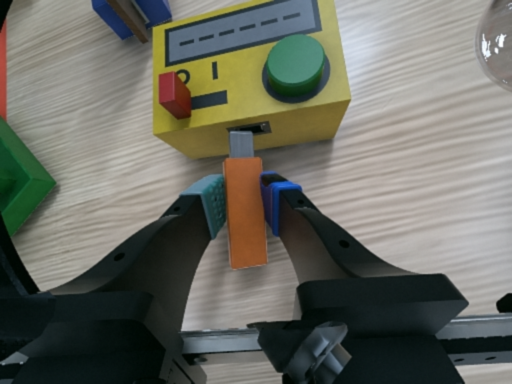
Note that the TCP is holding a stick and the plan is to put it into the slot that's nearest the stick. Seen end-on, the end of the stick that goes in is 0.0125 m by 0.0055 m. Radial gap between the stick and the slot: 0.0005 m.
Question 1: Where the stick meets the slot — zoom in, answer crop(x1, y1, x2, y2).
crop(150, 110, 290, 250)
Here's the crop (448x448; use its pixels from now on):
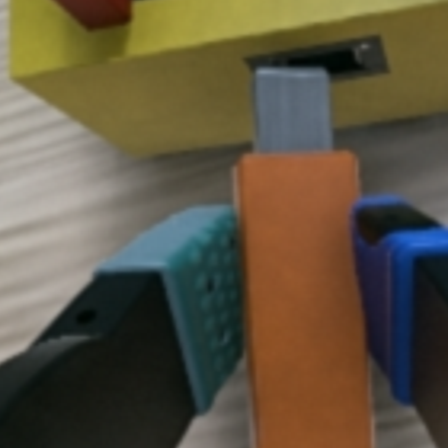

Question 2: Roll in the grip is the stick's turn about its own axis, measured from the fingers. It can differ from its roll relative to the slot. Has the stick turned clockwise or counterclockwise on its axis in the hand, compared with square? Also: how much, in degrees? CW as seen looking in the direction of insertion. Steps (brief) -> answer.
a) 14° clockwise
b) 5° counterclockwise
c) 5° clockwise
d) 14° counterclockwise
Across its leading end, its midline runs from (250, 70) to (325, 70)
Square in the fingers, that would run from (250, 72) to (326, 68)
So it's rolled about 14° clockwise
Answer: a

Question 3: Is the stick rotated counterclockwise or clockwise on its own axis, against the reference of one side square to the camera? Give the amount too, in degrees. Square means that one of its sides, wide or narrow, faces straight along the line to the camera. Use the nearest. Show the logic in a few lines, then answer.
Across its leading end, its midline runs from (250, 70) to (325, 70)
Square to the camera, that would run from (250, 72) to (326, 68)
So it's rolled about 10° clockwise
Answer: clockwise, 10°

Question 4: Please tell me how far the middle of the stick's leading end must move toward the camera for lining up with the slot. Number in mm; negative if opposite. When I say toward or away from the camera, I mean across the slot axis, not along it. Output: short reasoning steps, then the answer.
Leading end at (288, 70), slot at (319, 65)
Gap along the axis ≈ 4.6 mm
Pushed straight in, it lands at (286, 45)
Its miss has a component of 22.9 px toward the camera
Scale that way ≈ 2.77 px/mm
Offset = 22.9 / 2.77 = 8.3 mm
Answer: -8.3

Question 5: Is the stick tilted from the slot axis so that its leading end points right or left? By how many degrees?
right, 1°

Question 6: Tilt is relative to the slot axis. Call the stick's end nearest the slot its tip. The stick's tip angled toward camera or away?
toward

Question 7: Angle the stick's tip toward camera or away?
away

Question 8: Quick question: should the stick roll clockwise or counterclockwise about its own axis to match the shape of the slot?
counterclockwise

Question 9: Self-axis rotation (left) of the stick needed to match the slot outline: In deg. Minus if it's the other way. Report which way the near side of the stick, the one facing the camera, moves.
23

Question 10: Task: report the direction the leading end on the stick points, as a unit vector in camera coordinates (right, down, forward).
[-0.06, -1.00, -0.05]

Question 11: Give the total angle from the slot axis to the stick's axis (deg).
13°
